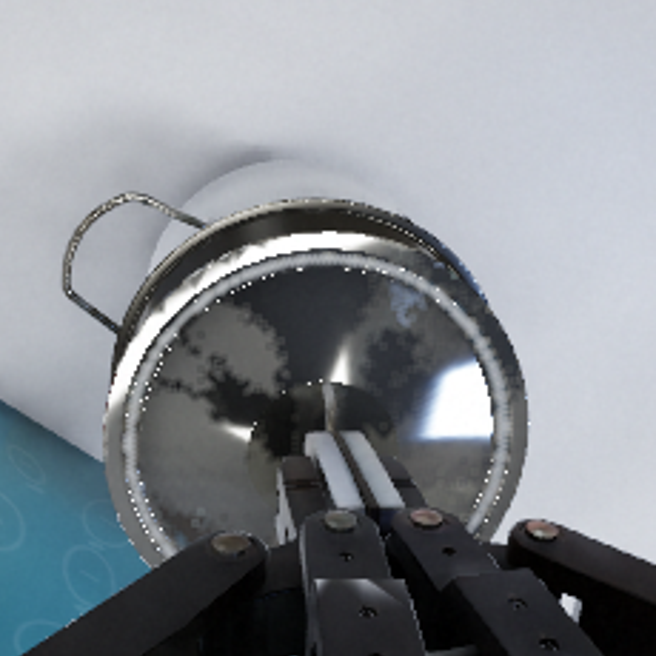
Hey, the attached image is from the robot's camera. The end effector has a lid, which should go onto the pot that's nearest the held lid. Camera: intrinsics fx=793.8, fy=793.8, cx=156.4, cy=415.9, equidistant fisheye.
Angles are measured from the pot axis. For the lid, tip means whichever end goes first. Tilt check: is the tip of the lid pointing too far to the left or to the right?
left

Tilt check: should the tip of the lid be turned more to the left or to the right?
right

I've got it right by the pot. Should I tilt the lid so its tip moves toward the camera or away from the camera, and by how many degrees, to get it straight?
Tip toward the camera, 9°

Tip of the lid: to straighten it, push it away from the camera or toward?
Toward

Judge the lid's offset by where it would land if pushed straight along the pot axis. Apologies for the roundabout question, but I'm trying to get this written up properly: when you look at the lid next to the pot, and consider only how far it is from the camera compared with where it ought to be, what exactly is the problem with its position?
It's too far from the camera

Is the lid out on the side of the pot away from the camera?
Yes

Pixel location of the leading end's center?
(320, 447)

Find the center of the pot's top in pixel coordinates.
(310, 395)

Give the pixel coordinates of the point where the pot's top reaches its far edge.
(339, 550)

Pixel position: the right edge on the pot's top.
(503, 356)

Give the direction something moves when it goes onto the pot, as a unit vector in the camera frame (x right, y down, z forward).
[0.08, -0.48, 0.87]

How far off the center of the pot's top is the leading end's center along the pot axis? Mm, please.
13 mm

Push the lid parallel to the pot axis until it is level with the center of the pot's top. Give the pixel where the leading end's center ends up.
(315, 419)
